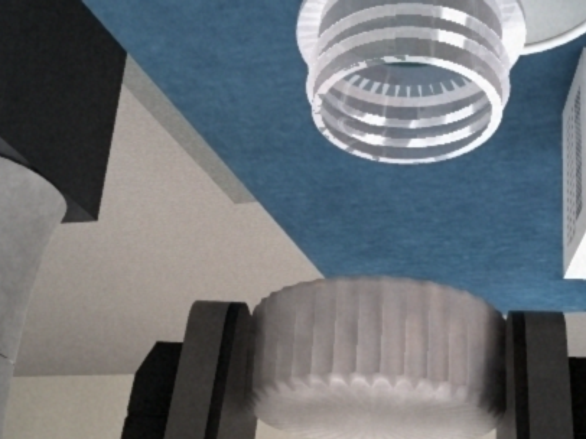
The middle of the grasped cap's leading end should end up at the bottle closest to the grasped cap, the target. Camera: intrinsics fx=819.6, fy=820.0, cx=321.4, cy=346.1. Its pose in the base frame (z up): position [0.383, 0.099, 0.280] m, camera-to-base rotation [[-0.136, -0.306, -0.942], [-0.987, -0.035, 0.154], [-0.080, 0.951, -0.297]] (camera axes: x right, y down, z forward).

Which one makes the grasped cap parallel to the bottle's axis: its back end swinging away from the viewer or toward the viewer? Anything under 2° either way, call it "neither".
neither
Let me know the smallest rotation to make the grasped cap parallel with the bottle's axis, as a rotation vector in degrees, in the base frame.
[-1, -1, 0]
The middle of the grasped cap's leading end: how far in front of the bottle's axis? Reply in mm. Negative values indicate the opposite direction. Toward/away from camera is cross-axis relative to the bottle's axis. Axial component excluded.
2.4
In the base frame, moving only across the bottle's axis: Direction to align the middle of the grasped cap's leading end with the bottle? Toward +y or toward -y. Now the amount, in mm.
2.0 mm -y
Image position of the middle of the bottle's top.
(405, 116)
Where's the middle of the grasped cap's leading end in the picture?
(378, 326)
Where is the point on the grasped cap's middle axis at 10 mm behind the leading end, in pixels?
(374, 393)
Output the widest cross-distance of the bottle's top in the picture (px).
189
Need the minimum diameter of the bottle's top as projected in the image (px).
108
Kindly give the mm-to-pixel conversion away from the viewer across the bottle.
3.6
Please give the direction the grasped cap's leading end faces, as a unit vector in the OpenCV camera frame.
[0.07, -0.94, 0.32]
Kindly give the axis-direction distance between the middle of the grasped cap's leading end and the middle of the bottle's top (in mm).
36.6
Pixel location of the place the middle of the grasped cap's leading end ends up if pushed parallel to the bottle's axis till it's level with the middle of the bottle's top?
(392, 106)
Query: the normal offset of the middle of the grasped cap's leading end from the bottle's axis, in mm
3.3
